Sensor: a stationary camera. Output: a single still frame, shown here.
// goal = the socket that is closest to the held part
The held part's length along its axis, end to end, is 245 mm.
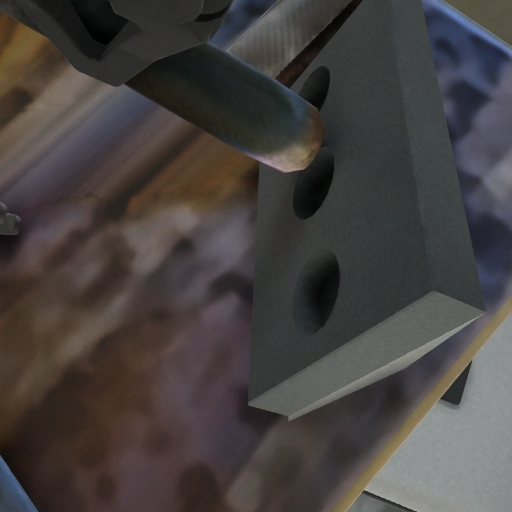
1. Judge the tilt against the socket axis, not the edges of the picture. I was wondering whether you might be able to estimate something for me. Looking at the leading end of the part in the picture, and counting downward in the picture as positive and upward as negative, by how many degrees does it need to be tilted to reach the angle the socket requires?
-3.7°

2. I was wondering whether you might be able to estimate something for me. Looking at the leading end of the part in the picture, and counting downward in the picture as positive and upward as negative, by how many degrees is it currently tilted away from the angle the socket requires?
+3.7°

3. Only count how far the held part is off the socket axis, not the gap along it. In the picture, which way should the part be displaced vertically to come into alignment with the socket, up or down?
Down

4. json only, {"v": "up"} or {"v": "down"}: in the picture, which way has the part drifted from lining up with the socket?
{"v": "up"}

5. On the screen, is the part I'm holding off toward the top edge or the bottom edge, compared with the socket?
top

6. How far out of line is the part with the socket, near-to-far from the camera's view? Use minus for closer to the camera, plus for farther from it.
+5.9 mm

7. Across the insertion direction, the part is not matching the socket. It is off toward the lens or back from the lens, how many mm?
Back from the lens, 5.9 mm.

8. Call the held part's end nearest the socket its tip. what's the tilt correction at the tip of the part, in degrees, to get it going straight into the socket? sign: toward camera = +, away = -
-5.4°

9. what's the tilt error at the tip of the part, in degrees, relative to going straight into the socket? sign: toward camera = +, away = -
+5.4°
